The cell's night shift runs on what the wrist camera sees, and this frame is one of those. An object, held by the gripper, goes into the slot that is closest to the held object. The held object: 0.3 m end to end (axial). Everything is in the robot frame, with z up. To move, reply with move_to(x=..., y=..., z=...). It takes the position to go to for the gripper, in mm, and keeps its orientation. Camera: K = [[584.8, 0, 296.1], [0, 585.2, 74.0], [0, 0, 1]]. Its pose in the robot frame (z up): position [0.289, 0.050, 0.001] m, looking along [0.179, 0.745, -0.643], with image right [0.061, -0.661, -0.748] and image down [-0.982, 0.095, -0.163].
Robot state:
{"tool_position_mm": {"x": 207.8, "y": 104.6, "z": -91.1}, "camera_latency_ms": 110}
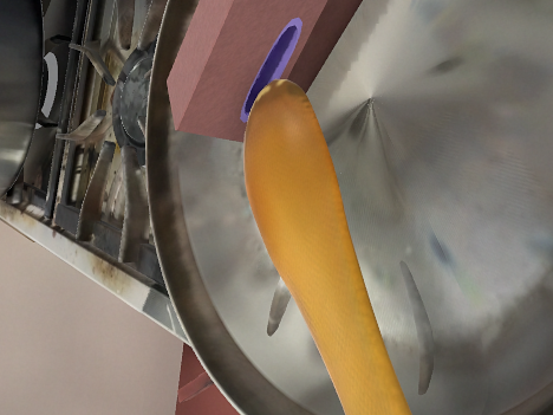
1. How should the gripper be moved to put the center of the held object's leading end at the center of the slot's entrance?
move_to(x=219.4, y=104.2, z=-95.8)

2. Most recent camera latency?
110 ms
